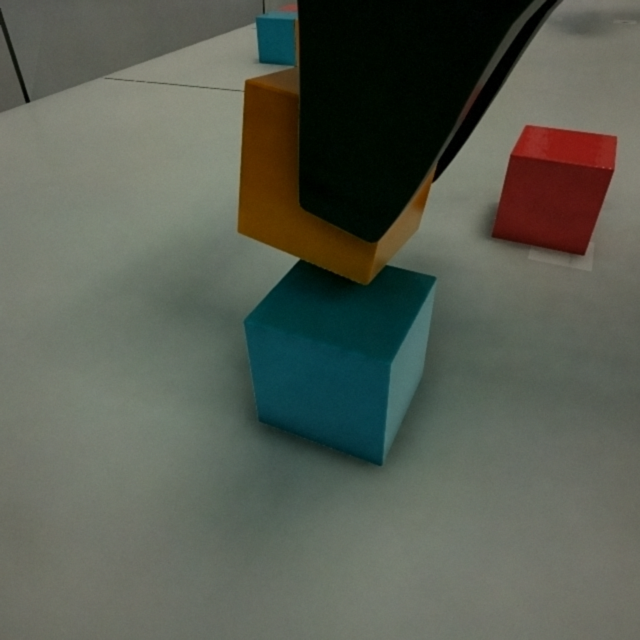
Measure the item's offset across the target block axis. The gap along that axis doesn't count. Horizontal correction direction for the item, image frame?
right
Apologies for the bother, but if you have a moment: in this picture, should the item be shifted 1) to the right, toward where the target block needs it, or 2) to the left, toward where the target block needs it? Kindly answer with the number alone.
1
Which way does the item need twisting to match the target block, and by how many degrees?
Counterclockwise, 3°
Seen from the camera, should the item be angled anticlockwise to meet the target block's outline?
Yes
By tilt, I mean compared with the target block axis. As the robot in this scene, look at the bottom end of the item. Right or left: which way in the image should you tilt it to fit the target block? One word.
right
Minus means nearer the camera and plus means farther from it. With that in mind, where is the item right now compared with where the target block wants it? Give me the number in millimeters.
+20.4 mm
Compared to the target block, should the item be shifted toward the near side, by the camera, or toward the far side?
Toward the near side, 20.4 mm.
